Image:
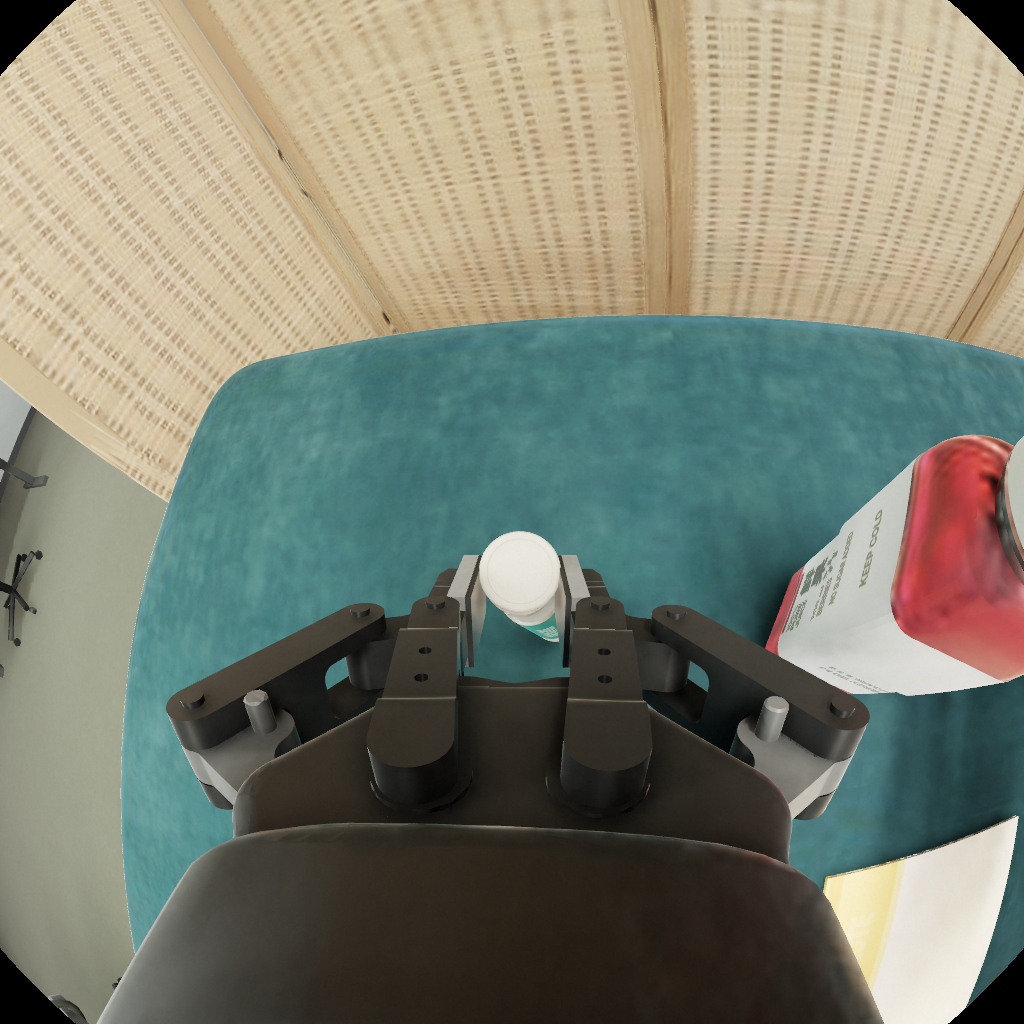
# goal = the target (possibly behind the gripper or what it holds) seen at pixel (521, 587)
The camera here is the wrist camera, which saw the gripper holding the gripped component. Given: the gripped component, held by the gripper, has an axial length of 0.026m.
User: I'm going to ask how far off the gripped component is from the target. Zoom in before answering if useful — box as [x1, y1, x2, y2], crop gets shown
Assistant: [460, 530, 600, 670]
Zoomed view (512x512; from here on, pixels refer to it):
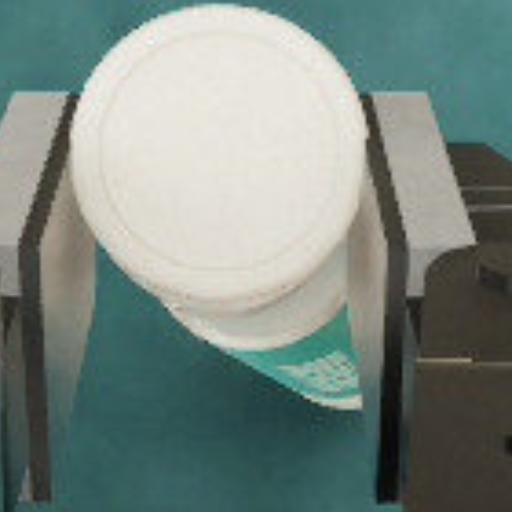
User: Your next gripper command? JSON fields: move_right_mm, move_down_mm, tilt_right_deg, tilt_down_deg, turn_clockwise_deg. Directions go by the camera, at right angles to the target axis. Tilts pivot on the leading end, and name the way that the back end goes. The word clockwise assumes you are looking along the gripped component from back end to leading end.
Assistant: {"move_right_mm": -0.2, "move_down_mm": 1.8, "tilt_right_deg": -13, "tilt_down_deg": -7, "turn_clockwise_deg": 0}
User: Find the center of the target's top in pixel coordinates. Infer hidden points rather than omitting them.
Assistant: (225, 211)
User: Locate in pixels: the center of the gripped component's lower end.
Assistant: (218, 184)
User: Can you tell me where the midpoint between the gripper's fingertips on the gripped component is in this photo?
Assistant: (220, 218)
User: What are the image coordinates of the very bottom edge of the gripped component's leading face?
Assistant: (219, 312)
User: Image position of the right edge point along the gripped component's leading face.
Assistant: (346, 180)
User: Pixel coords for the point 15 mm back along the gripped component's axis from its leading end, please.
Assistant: (219, 166)
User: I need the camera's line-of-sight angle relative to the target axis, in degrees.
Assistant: 18
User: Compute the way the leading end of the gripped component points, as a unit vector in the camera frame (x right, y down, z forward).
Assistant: [0.02, 0.26, 0.97]
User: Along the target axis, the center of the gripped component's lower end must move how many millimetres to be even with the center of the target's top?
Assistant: 3.8 mm
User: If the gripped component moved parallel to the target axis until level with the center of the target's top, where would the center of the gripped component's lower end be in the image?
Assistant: (227, 193)
